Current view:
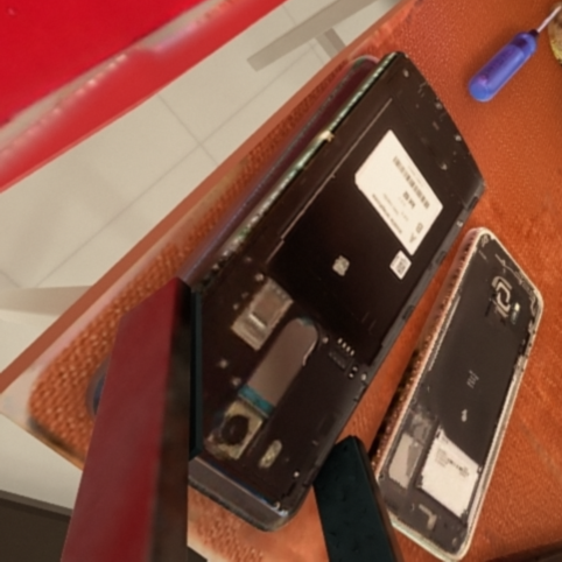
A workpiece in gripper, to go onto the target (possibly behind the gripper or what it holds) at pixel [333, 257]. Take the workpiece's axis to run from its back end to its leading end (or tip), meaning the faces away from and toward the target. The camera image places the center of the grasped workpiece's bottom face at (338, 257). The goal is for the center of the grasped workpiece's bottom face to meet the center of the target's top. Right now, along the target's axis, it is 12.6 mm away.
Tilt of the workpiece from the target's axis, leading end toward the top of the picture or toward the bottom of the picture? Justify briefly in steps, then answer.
Leading end at (338, 257)
10 mm back along its center line: (356, 259)
If it were straight, that would be at (356, 255)
The difference has a component of 4.2 px toward the bottom of the picture
At about 2.89 px/mm, that's 4.2 / 2.89 = 1.5 mm
Its back end leans asin(1.5 / 10) = 9° that way, so its leading end points toward the top of the picture
Final answer: Up

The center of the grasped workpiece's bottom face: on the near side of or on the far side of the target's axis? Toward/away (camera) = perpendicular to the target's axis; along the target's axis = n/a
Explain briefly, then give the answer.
Leading end at (338, 257), target at (333, 257)
Gap along the axis ≈ 12.6 mm
Pushed straight on, it lands at (317, 258)
Its miss has a component of 15.6 px to the near side
Scale that way ≈ 2.09 px/mm
Offset = 15.6 / 2.09 = 7.5 mm
Final answer: Near side

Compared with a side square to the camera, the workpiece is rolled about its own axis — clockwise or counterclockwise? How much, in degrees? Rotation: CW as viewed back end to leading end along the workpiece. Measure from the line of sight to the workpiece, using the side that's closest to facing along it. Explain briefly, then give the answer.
Across its leading end, its midline runs from (197, 455) to (436, 119)
Square to the camera, that would run from (303, 477) to (370, 58)
So it's rolled about 33° clockwise
Final answer: Clockwise, 33°

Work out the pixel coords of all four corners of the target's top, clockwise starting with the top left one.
(369, 43), (469, 177), (283, 547), (71, 413)

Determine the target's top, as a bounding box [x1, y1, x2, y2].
[71, 43, 469, 547]

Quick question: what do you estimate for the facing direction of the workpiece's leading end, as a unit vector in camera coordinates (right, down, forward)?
[-0.67, 0.00, 0.75]

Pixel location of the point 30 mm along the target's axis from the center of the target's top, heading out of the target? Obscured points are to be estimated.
(386, 253)
